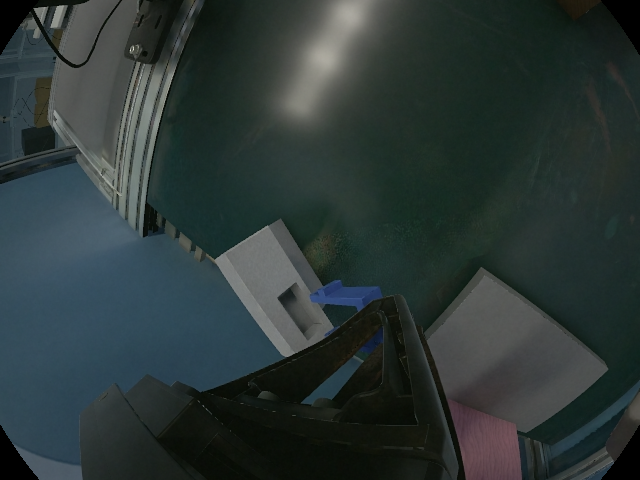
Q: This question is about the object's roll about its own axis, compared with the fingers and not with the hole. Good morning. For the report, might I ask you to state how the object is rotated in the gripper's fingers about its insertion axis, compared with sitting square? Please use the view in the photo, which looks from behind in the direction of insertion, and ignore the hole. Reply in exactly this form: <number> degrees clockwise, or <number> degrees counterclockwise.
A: 13 degrees clockwise
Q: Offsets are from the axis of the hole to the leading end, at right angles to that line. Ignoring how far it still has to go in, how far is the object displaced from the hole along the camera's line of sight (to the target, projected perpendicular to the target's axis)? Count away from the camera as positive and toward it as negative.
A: +10.9 mm
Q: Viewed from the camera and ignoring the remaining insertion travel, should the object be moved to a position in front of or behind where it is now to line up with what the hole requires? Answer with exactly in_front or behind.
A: in_front
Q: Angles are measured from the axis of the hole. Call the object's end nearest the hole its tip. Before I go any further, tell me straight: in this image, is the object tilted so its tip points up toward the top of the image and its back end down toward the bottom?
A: Yes
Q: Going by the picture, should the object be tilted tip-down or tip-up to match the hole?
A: tip-down
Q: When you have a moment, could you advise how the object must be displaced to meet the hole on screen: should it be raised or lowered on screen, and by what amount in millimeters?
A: Raised, 1.1 mm
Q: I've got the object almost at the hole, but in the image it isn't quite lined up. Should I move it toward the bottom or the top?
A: top
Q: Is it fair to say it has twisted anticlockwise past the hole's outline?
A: No
